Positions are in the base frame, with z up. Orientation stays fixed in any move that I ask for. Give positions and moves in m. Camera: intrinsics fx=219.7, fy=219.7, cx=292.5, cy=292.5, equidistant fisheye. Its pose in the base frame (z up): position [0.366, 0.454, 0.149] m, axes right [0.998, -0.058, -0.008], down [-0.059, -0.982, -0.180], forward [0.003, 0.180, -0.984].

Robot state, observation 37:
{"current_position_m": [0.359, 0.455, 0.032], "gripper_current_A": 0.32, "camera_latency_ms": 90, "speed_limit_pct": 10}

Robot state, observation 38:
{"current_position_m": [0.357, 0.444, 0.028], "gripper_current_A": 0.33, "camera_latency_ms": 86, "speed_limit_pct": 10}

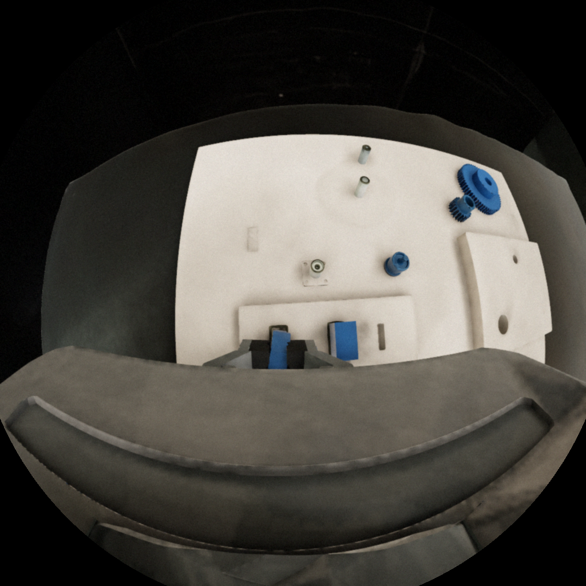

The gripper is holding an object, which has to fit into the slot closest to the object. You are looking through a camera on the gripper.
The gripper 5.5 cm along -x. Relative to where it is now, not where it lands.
[-0.055, 0.000, 0.000]
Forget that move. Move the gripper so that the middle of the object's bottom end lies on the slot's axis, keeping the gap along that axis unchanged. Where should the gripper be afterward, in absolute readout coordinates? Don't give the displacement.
[0.357, 0.444, 0.028]
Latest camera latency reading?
86 ms
